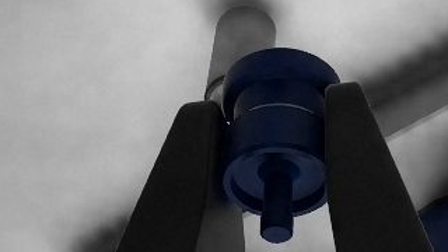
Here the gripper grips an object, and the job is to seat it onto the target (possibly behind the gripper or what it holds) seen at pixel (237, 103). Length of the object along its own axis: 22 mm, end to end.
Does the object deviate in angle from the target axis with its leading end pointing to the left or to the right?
Left
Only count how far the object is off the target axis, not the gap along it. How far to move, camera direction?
4 mm away from the camera.
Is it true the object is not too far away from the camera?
Yes
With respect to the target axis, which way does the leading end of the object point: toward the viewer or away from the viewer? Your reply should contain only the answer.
Toward
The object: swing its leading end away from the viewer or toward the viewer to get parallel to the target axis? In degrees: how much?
Away, 11°
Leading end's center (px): (282, 88)
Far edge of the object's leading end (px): (276, 128)
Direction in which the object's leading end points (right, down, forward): [0.03, -0.74, 0.67]
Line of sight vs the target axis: 35°
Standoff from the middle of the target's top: 2 mm
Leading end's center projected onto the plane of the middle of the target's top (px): (282, 79)
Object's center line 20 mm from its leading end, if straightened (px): (274, 192)
